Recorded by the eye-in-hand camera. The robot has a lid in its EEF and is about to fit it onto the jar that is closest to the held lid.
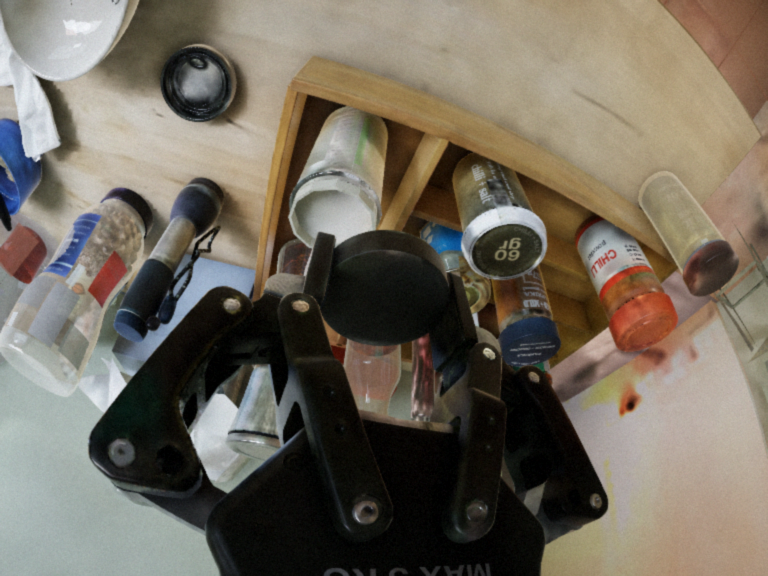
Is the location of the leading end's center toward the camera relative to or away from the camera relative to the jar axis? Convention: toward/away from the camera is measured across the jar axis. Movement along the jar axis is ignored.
toward
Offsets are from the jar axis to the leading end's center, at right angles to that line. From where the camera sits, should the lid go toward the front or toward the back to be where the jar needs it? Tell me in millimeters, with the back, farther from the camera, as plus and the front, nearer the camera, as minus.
+11 mm
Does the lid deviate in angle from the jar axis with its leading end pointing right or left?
left
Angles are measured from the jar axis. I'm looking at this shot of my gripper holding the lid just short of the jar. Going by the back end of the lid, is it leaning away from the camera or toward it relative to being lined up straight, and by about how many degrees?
Toward the camera, 8°
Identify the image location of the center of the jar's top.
(331, 223)
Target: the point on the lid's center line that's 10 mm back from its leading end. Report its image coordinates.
(384, 300)
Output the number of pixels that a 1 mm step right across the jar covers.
2.0
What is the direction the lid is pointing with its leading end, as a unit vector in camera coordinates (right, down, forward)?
[-0.02, -0.67, 0.75]
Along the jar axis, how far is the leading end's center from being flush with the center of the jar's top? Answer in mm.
43 mm
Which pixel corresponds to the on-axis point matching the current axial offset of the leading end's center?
(316, 290)
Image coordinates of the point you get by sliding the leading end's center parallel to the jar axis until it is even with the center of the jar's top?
(388, 215)
